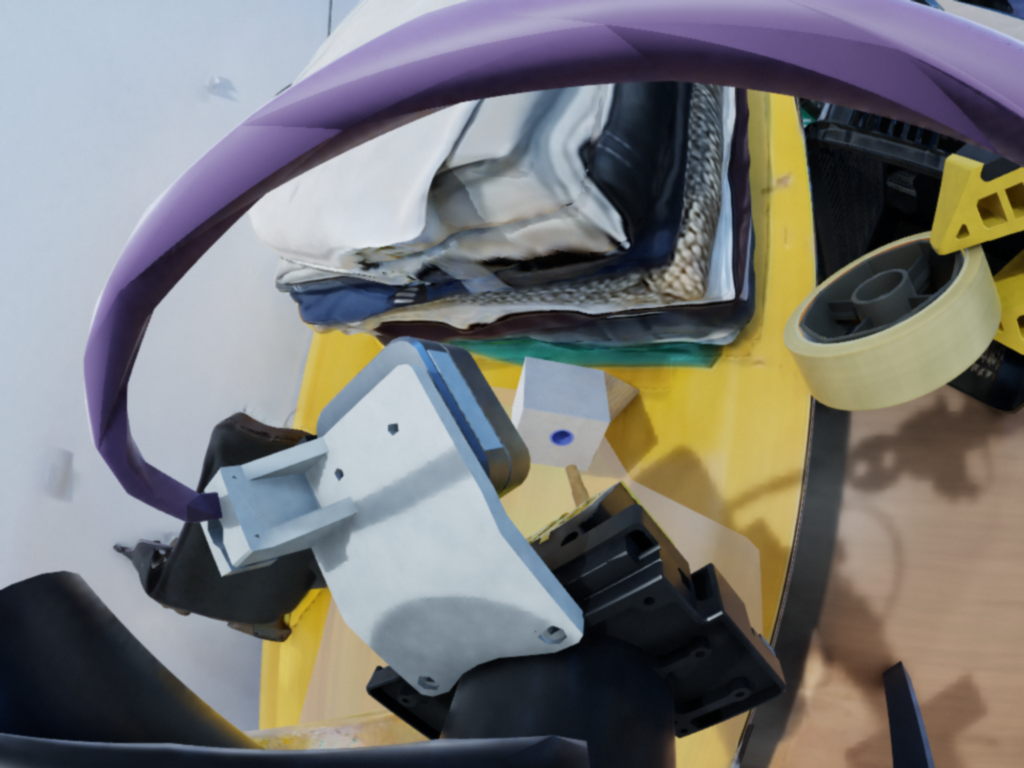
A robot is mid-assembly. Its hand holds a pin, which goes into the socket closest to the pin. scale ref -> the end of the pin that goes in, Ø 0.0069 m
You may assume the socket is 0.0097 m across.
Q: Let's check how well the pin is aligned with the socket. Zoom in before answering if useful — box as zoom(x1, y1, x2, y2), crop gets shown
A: zoom(510, 400, 630, 520)
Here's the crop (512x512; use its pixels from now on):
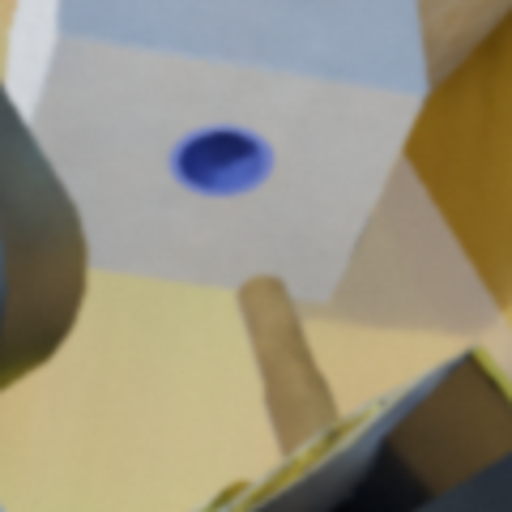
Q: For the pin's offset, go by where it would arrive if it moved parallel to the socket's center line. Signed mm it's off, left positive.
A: -3.7 mm
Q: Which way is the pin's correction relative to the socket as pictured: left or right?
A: Left
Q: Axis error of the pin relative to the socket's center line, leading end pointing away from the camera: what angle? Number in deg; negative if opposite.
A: -2
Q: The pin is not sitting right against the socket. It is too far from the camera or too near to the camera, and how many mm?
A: Too near to the camera, by 2.3 mm.
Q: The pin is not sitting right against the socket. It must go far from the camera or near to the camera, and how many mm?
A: Far from the camera, by 2.3 mm.
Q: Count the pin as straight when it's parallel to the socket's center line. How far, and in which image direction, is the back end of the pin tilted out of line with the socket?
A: 14° to the right
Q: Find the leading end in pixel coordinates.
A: (259, 287)
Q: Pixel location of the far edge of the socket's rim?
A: (222, 189)
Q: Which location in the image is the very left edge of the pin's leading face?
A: (233, 293)
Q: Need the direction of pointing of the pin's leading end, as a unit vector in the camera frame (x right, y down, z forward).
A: [-0.19, -0.66, 0.73]
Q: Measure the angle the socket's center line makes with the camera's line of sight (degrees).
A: 47
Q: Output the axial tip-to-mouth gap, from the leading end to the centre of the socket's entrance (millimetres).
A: 20.8
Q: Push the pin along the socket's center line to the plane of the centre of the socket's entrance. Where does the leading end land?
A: (253, 146)
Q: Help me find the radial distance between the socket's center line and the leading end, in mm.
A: 4.3
